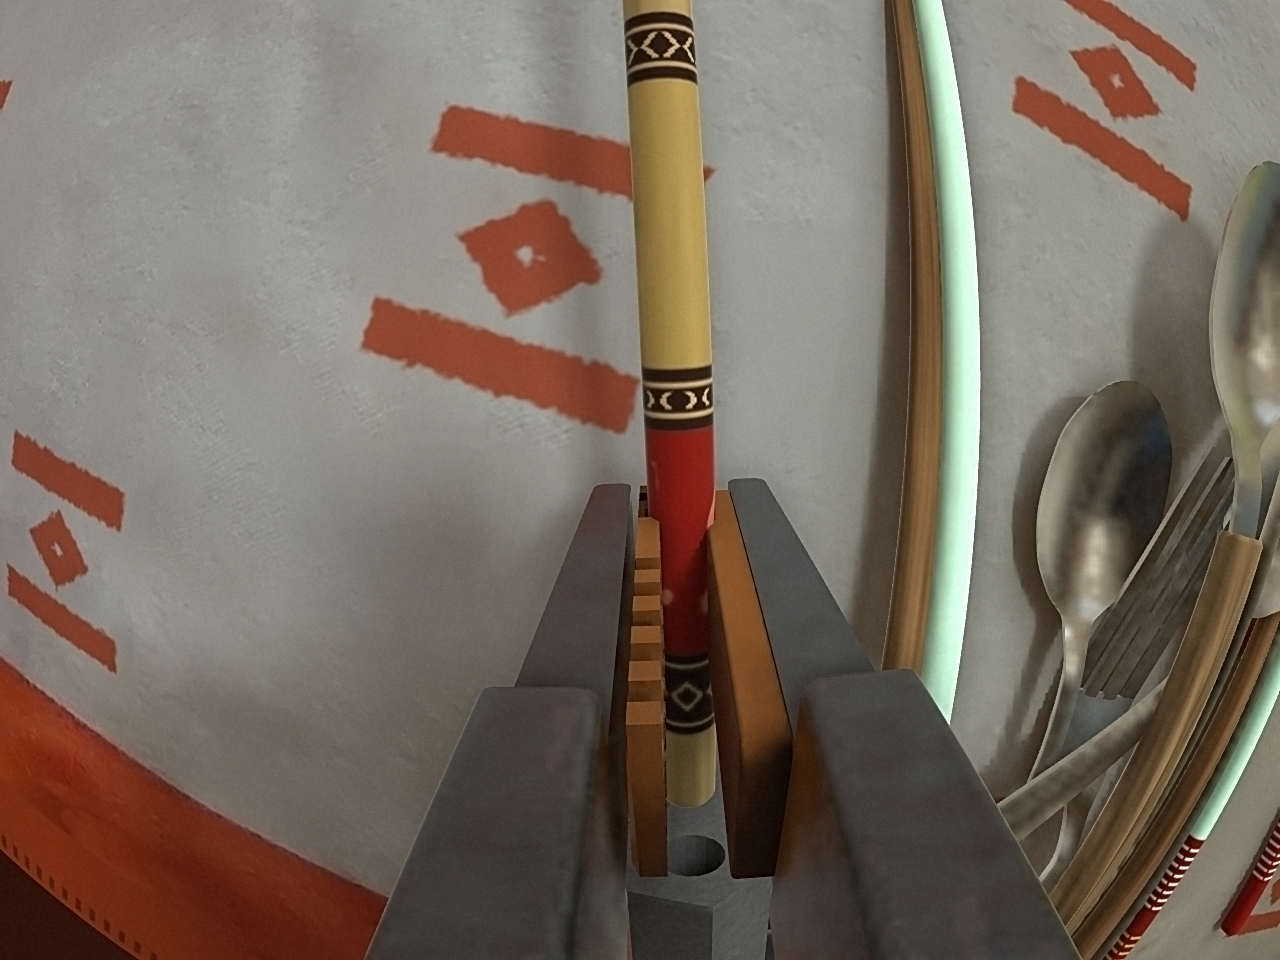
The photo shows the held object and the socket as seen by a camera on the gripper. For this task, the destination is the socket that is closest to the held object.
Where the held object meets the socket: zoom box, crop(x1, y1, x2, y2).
crop(490, 600, 850, 960)
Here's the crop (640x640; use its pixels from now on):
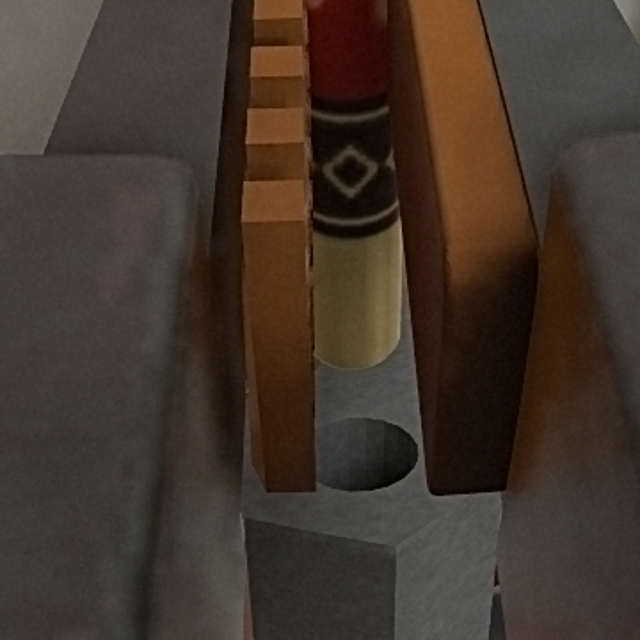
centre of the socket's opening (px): (358, 453)
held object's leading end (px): (352, 342)
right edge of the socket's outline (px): (419, 451)
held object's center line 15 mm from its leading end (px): (349, 176)
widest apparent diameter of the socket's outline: 120 px
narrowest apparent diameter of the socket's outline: 73 px
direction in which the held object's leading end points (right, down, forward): [0.05, 0.95, 0.30]
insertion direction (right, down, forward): [0.04, 0.99, 0.12]
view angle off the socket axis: 50°
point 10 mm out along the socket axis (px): (357, 342)
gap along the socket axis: 8 mm
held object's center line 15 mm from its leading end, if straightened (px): (348, 154)
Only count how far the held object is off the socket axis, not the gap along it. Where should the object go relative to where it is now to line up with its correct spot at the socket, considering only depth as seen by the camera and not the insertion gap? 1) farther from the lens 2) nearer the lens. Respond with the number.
2
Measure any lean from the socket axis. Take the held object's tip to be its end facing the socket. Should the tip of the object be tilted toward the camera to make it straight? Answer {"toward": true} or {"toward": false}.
{"toward": true}
